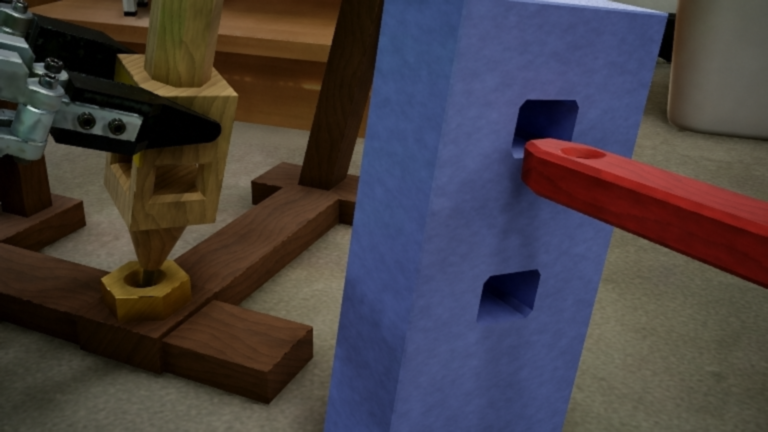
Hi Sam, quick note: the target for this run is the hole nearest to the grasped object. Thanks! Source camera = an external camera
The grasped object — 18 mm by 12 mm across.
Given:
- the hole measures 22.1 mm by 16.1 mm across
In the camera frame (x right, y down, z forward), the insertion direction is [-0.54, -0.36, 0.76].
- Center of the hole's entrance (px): x=545, y=128
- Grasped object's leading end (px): x=533, y=159
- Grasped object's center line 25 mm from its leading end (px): x=603, y=184
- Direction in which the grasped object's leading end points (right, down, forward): [-0.53, -0.30, 0.79]
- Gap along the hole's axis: 3 mm
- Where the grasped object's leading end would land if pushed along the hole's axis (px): x=525, y=156
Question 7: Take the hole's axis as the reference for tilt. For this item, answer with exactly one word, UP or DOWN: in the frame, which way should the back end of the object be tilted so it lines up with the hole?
DOWN
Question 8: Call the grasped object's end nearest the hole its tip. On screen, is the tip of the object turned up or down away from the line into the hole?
down
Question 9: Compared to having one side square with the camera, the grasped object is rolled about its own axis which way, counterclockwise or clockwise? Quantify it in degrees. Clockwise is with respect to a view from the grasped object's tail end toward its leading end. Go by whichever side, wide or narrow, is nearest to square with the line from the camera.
19° counterclockwise
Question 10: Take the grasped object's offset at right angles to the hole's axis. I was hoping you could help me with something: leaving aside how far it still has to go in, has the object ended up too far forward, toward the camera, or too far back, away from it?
forward
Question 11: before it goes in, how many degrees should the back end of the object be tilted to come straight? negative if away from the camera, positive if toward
-2°
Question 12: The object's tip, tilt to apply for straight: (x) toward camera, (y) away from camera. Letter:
x
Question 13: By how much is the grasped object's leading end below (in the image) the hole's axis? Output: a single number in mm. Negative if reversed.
+9
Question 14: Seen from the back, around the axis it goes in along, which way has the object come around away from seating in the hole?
Counterclockwise
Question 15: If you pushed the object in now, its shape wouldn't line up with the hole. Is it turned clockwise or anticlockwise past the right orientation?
It's turned anticlockwise past it.
